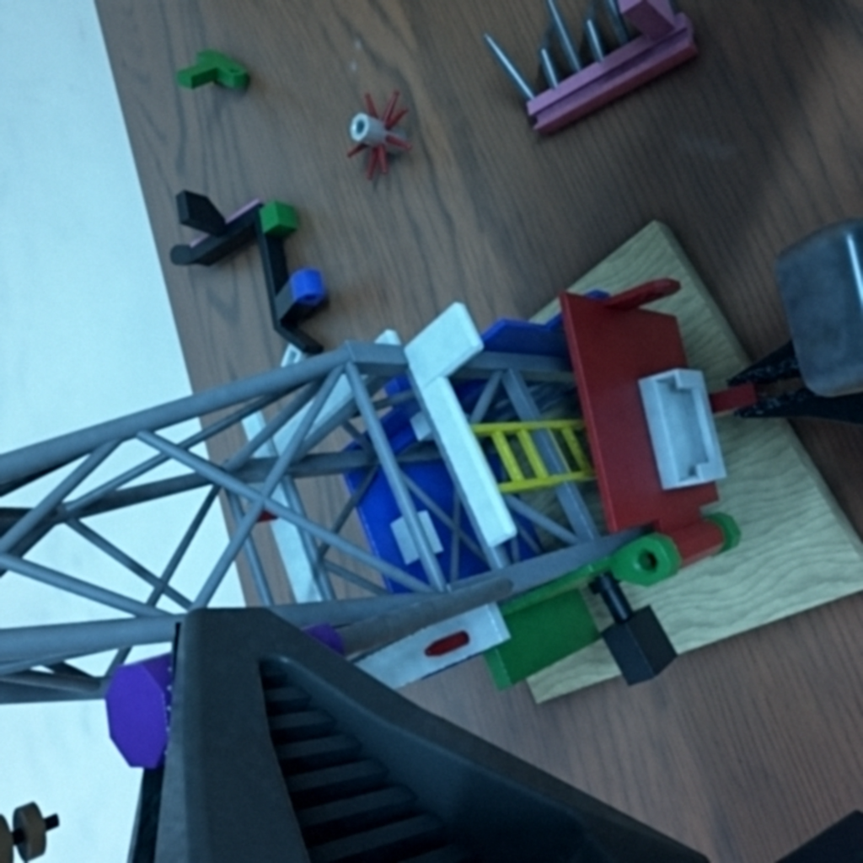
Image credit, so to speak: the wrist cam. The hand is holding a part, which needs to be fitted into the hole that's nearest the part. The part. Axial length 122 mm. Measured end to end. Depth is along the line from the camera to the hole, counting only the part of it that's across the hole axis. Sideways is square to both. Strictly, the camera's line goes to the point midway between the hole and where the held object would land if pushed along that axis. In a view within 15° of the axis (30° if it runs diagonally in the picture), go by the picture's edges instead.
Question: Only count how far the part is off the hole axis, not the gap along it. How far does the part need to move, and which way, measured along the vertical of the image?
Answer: 7.7 mm toward the bottom
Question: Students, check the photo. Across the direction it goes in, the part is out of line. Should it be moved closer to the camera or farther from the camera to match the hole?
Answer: Closer
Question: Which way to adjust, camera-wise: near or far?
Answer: Near.
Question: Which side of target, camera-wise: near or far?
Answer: Far.
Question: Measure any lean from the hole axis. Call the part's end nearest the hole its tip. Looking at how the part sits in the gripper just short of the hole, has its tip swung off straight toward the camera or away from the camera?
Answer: Its tip has swung 9° away from the camera.
